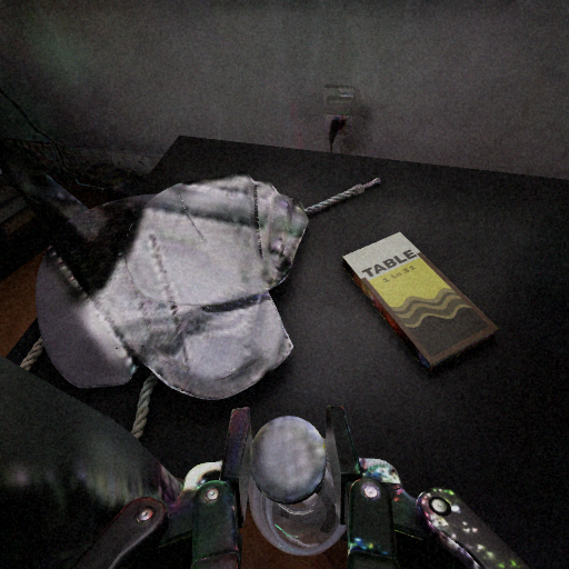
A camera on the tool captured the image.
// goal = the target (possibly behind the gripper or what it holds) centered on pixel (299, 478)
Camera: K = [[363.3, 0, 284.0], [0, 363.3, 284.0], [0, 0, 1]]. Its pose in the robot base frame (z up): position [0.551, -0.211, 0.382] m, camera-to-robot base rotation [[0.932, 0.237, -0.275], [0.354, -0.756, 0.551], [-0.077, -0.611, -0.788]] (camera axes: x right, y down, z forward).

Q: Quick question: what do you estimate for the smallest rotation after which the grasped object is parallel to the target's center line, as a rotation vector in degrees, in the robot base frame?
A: [-6, -6, 0]
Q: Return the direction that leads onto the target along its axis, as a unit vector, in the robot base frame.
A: [0.00, 0.00, -1.00]
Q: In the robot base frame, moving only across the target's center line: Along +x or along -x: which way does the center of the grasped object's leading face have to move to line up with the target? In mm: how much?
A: +x, 3 mm
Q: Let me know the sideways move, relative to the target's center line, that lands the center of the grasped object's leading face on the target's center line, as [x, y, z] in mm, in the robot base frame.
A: [3.0, 1.2, 0.0]
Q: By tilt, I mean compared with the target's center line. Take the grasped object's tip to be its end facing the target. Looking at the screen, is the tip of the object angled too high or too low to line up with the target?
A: Too high
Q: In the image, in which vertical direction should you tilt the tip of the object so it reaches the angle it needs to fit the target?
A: Down
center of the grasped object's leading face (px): [288, 460]
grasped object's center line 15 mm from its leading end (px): [287, 457]
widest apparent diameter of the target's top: 81 px
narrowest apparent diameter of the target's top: 72 px
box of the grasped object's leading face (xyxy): [250, 419, 326, 504]
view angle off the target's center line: 10°
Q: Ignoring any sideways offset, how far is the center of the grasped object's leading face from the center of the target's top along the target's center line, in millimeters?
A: Unclear from nearly end-on: roughly 30 to 52 mm. A look from the side would help.
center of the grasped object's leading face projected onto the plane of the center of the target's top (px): [293, 478]
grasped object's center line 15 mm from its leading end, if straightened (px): [285, 451]
